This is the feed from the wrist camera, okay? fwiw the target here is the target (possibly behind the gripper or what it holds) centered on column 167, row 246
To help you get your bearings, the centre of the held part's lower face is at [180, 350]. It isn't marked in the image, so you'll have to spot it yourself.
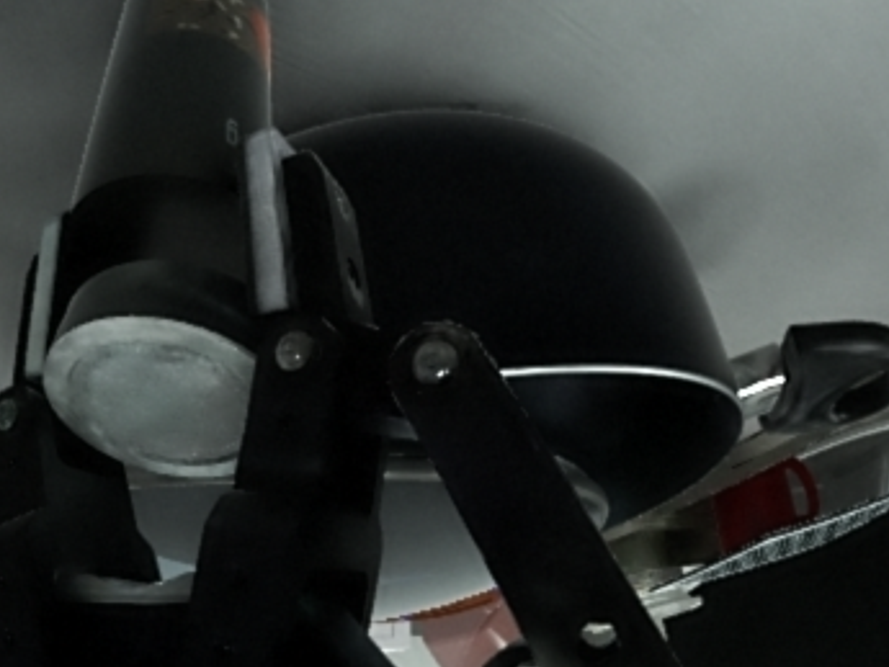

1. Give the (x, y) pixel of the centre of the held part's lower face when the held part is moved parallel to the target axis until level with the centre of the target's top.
[190, 239]
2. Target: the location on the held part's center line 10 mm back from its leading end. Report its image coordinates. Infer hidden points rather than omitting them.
[167, 396]
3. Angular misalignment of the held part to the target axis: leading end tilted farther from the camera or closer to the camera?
Farther
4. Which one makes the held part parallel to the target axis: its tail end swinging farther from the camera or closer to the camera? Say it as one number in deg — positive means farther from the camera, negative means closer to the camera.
+11
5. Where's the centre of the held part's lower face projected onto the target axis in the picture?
[153, 355]
